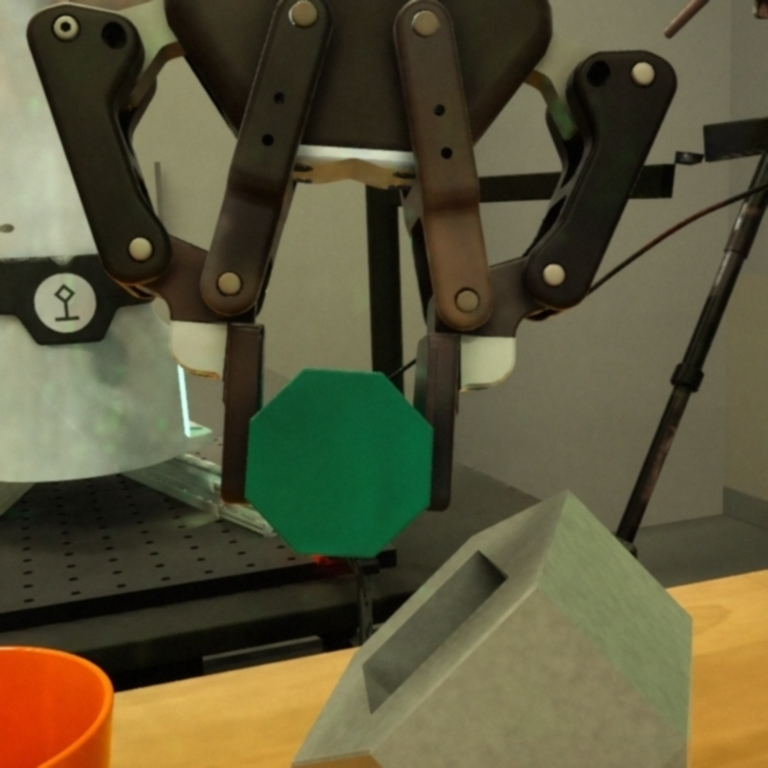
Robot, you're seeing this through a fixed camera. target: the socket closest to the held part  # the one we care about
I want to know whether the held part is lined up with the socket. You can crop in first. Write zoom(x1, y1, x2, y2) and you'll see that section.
zoom(240, 318, 690, 768)
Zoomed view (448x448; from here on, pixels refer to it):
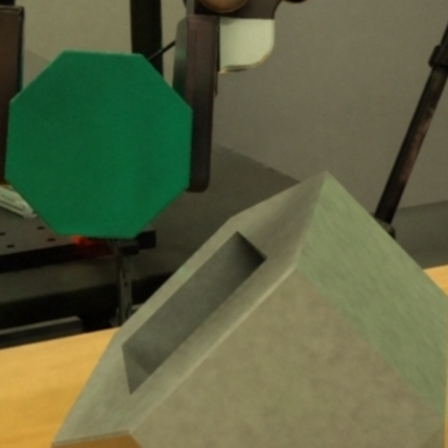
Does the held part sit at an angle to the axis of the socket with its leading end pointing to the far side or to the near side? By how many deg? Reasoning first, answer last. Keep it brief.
If it were straight, the held part would be seen about 82° from end-on
It's seen about 82° from end-on
Its rear end leans 82 - 82 = 0°
Answer: 0°
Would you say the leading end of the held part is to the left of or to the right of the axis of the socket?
Right
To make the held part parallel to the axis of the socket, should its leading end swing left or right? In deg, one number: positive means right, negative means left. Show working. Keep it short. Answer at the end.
Leading end at (152, 202)
30 mm back along its center line: (60, 102)
If it were straight, that would be at (57, 104)
The difference has a component of 3.3 px right
At about 4.56 px/mm, that's 3.3 / 4.56 = 0.7 mm
Its rear end leans asin(0.7 / 30) = 1° that way, so its leading end points left
Answer: +1
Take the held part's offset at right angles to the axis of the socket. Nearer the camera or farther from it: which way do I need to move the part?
Farther from it.
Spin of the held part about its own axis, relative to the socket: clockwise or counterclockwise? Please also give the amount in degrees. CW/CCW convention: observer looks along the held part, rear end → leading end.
Counterclockwise, 1°
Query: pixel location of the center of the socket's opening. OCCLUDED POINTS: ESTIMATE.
(188, 305)
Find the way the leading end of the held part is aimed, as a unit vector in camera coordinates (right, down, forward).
[0.68, 0.74, 0.04]
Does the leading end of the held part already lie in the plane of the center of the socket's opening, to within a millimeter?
No
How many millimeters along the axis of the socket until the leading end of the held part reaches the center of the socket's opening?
22.4 mm
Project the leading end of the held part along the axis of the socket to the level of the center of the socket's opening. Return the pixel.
(222, 274)
